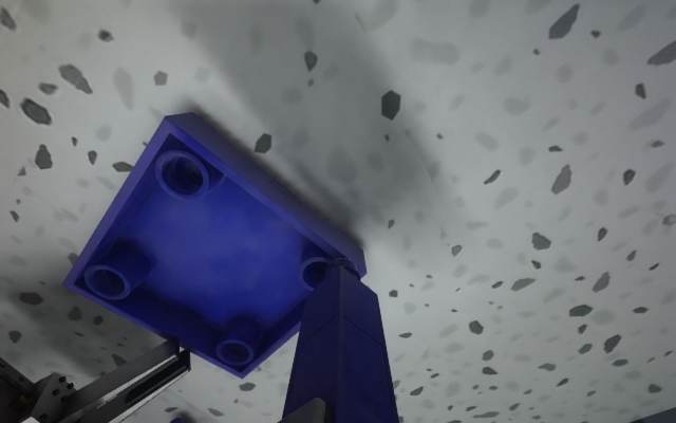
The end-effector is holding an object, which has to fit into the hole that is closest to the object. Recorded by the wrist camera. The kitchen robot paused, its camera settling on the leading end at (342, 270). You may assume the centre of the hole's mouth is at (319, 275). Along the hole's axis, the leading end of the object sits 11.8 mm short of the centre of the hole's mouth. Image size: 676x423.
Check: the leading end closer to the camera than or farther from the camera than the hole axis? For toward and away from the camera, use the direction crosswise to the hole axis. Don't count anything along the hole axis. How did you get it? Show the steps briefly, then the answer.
Leading end at (342, 270), hole at (319, 275)
Gap along the axis ≈ 11.8 mm
Pushed straight in, it lands at (341, 260)
Its miss has a component of 15.9 px closer to the camera
Scale that way ≈ 1.13 px/mm
Offset = 15.9 / 1.13 = 14.1 mm
Answer: closer
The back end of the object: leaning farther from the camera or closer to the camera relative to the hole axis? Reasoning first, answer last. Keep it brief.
Leading end at (342, 270)
50 mm back along its center line: (341, 327)
If it were straight, that would be at (343, 330)
The difference has a component of 3.1 px closer to the camera
At about 1.44 px/mm, that's 3.1 / 1.44 = 2.2 mm
Its back end leans asin(2.2 / 50) = 3° that way, so its leading end points farther from the camera
Answer: closer
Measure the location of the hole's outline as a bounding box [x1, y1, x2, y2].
[302, 261, 336, 288]
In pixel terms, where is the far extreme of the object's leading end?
(341, 282)
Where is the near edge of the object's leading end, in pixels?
(342, 257)
